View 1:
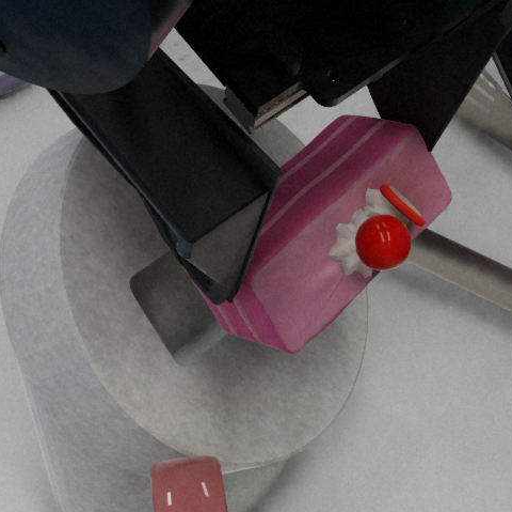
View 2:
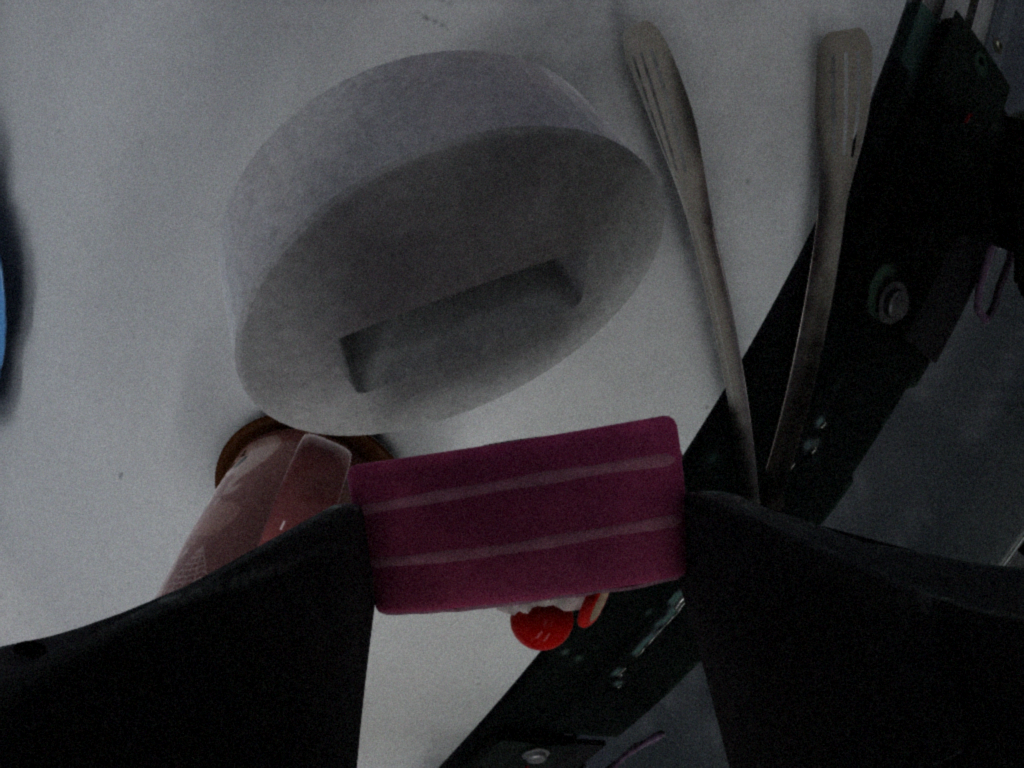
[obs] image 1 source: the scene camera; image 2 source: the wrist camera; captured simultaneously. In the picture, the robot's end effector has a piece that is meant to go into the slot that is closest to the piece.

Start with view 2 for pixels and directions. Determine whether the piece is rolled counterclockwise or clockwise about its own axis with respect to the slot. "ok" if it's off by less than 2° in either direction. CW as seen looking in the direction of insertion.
counterclockwise
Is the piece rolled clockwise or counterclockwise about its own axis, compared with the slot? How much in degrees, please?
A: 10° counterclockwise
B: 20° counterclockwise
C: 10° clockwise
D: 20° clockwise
A
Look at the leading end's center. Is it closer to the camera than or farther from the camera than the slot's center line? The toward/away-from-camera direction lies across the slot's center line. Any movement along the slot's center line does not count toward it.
closer
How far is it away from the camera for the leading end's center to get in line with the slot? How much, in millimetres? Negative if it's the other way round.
8.7
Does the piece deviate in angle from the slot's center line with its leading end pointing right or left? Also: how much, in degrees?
18° right
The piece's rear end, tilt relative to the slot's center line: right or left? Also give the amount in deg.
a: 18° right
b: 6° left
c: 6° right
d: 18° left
d
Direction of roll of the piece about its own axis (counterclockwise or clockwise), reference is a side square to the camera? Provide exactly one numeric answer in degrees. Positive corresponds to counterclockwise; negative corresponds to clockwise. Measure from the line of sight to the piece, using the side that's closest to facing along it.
5
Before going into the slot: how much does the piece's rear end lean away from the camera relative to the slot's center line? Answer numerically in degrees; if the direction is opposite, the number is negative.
13
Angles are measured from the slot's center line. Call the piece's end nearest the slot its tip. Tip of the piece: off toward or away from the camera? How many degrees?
Toward, 13°
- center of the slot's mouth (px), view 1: (227, 270)
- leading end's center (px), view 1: (285, 219)
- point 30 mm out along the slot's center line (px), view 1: (292, 244)
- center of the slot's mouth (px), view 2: (469, 322)
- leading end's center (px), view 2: (516, 440)
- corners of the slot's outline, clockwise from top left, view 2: (324, 344), (593, 241), (579, 306), (359, 396)
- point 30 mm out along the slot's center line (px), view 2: (518, 421)
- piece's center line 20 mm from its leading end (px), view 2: (529, 531)
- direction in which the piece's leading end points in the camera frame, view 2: [-0.14, -0.98, 0.15]
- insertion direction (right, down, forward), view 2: [-0.42, -0.83, 0.37]
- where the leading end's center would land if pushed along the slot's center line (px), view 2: (452, 310)
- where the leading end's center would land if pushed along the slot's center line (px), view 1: (206, 252)
